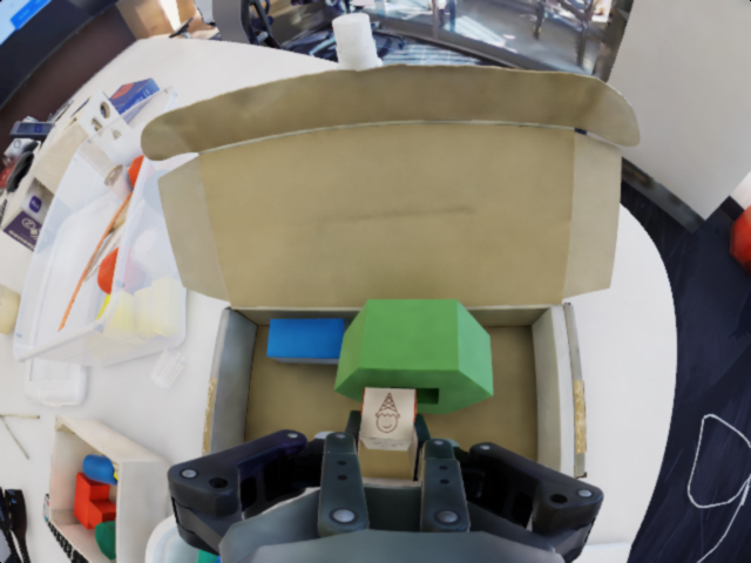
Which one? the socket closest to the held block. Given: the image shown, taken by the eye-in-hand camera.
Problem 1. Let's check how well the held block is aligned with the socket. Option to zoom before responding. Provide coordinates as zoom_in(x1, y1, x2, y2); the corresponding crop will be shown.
zoom_in(290, 360, 460, 530)
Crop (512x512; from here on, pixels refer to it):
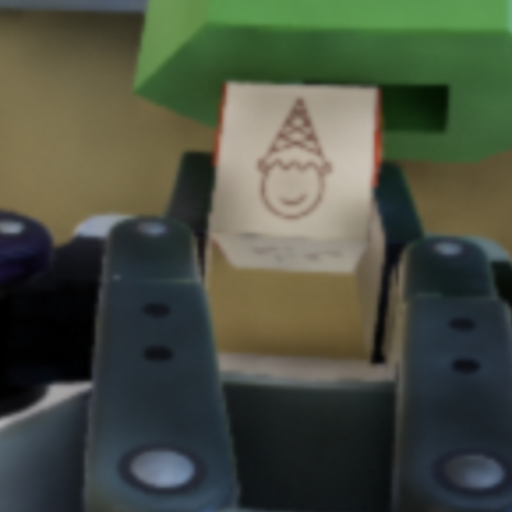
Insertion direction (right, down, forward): [0.11, -0.79, 0.60]
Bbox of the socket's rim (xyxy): [278, 79, 450, 132]
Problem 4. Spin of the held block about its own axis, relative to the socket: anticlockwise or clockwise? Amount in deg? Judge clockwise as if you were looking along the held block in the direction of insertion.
1.4 degrees clockwise
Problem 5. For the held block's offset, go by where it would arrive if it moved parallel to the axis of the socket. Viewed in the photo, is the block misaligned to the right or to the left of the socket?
Left
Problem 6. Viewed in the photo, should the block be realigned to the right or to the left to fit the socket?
Right
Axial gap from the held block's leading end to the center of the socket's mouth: 2.4 mm
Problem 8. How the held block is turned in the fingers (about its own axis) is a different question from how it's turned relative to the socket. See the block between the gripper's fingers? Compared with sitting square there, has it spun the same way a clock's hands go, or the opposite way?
It has spun the opposite way to a clock's hands, by 9.0°.
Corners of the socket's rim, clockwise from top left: (278, 79), (450, 84), (446, 132), (298, 128)
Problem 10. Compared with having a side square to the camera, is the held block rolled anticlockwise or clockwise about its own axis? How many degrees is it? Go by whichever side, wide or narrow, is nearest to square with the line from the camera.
6.0 degrees anticlockwise
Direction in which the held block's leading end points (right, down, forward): [0.10, -0.75, 0.65]
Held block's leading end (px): (307, 113)
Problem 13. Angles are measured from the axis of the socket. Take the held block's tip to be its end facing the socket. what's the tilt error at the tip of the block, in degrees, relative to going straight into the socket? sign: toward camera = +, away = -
-4.1°
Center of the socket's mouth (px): (368, 108)
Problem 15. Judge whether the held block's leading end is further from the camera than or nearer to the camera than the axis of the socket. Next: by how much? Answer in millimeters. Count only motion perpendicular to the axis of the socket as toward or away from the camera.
Can't tell exactly from this view: somewhere between 6.0 mm nearer and 5.0 mm further. A closer look or another angle would help.
